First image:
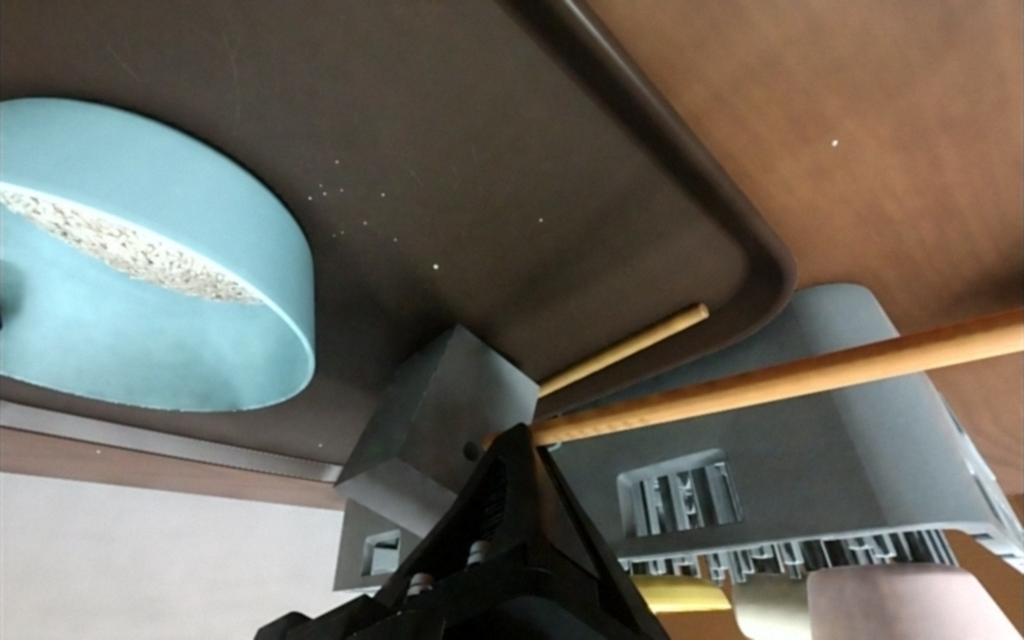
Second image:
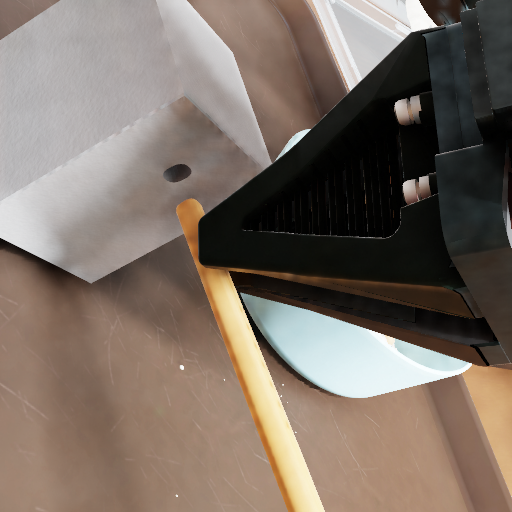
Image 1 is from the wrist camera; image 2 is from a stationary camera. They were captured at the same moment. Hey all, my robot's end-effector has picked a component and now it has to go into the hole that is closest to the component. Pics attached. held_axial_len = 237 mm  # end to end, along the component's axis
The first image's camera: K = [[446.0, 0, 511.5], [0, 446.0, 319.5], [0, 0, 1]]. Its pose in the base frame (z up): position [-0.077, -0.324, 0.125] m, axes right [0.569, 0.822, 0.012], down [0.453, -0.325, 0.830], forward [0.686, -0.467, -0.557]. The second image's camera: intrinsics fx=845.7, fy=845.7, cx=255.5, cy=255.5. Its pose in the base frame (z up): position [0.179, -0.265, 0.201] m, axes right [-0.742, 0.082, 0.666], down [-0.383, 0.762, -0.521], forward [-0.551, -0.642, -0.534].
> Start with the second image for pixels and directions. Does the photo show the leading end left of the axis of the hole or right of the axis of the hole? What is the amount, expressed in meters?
0.0004 m right
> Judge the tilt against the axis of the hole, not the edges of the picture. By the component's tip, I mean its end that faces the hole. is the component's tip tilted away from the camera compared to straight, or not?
yes
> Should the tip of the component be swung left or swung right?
It should be swung right.
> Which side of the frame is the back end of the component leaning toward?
Right
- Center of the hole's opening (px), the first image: (471, 451)
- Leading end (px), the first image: (488, 444)
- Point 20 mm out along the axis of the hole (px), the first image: (501, 438)
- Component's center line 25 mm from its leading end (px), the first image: (530, 435)
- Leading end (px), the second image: (187, 205)
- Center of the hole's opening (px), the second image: (177, 173)
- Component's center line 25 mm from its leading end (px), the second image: (214, 273)
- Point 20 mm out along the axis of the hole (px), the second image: (193, 229)
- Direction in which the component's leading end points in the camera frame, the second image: [-0.33, -0.77, 0.55]
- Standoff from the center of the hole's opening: 0.0120 m
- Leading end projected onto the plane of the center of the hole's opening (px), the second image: (178, 172)
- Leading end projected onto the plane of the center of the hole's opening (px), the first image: (470, 452)
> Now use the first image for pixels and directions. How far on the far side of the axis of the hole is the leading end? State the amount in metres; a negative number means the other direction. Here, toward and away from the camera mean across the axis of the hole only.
-0.0003
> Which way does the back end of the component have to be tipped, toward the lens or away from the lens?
Away from the lens
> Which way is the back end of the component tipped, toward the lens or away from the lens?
Toward the lens
